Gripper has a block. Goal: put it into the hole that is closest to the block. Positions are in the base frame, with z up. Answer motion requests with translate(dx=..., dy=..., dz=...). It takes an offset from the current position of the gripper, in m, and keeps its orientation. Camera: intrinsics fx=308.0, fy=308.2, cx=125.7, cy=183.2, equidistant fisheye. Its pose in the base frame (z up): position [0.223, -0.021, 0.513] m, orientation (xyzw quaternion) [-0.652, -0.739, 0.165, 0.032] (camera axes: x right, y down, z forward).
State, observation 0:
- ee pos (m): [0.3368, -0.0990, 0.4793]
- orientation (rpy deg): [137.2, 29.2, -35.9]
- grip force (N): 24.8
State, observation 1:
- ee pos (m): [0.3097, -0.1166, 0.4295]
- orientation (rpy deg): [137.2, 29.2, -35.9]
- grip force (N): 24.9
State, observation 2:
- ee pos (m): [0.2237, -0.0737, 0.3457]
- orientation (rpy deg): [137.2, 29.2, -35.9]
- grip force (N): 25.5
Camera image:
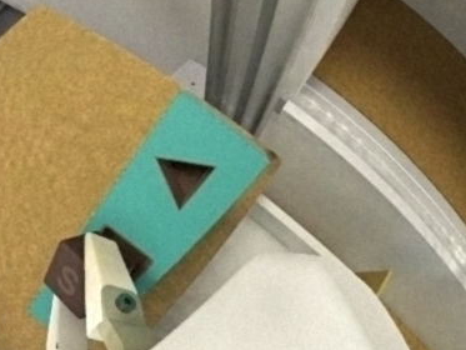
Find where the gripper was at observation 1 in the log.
[0.3097, -0.1166, 0.4295]
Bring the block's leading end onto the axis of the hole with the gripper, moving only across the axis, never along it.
translate(dx=0.0007, dy=0.0026, dz=-0.0002)
